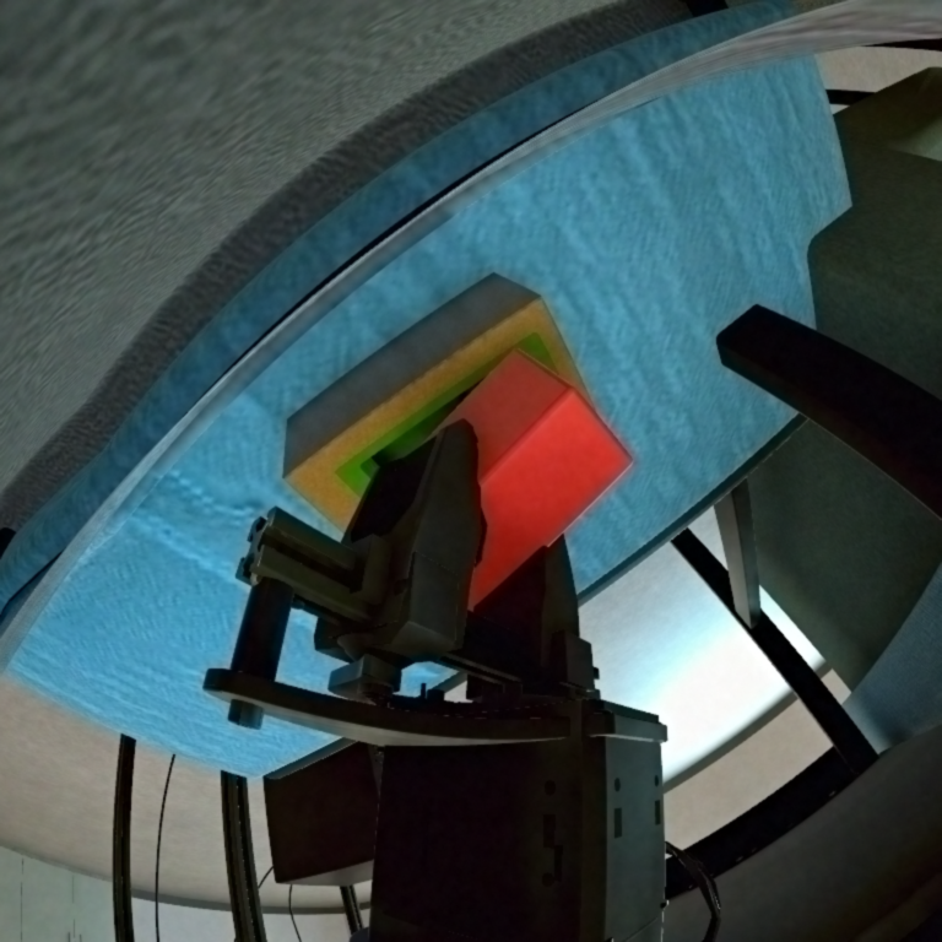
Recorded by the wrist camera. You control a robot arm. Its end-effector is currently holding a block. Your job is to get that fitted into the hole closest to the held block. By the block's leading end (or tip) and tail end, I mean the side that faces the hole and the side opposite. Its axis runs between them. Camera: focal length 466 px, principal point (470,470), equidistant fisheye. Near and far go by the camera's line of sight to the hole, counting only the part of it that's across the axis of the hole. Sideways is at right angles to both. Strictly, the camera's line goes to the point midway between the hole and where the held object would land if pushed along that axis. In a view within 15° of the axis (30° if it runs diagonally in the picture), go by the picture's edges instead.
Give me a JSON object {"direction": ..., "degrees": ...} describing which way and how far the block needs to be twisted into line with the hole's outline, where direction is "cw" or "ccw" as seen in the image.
{"direction": "cw", "degrees": 12.1}
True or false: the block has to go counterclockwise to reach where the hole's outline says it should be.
False.
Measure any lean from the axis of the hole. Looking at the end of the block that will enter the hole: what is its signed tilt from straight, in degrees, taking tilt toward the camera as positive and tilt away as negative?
-1.7°
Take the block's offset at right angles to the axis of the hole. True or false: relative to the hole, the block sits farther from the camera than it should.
False
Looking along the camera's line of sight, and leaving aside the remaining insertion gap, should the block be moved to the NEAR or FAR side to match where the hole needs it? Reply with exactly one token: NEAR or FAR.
FAR
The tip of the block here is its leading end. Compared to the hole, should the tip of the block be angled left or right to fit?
Right.
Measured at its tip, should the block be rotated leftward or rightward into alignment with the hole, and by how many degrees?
Rightward, 2.2°
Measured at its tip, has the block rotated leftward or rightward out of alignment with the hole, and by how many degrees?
Leftward, 2.2°
